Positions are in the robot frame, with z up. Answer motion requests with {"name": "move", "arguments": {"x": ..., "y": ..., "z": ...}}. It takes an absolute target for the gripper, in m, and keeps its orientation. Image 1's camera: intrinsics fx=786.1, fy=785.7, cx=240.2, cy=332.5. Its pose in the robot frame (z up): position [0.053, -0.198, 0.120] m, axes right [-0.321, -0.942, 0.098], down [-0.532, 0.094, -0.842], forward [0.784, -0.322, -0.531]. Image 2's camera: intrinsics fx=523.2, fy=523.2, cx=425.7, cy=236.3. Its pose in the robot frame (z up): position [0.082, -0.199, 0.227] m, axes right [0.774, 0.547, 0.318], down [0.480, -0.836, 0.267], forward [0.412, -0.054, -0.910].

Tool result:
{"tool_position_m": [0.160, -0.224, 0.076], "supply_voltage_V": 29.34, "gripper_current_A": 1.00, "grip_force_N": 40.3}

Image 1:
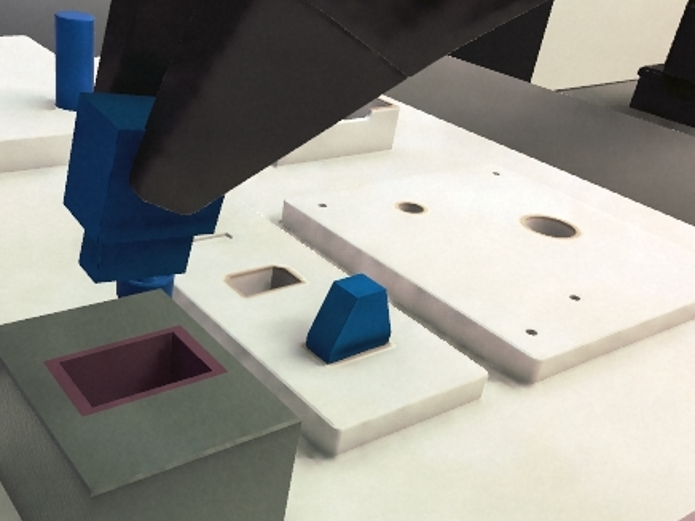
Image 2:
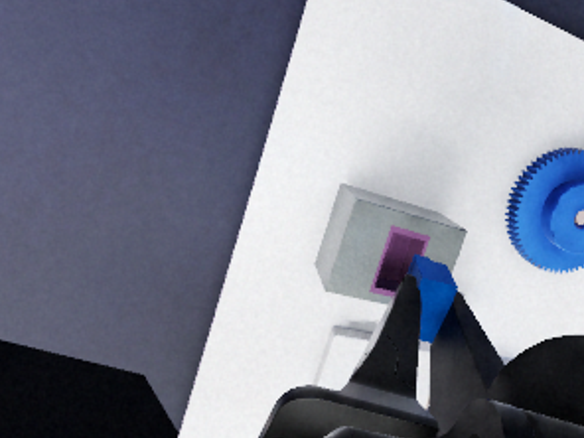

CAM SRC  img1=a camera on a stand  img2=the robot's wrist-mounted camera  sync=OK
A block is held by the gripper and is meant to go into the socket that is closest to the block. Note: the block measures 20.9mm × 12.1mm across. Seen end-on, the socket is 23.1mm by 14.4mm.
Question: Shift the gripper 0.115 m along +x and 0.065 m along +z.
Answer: {"name": "move", "arguments": {"x": 0.275, "y": -0.224, "z": 0.141}}
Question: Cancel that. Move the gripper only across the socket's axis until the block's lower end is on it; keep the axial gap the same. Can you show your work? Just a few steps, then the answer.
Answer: Now at [0.160, -0.224, 0.076]
Move by [0.001, -0.002, 0.000]
x: 0.160 + 0.001 = 0.161
y: -0.224 - 0.002 = -0.226
z: 0.076 + 0.000 = 0.076
Final answer: {"name": "move", "arguments": {"x": 0.161, "y": -0.226, "z": 0.076}}
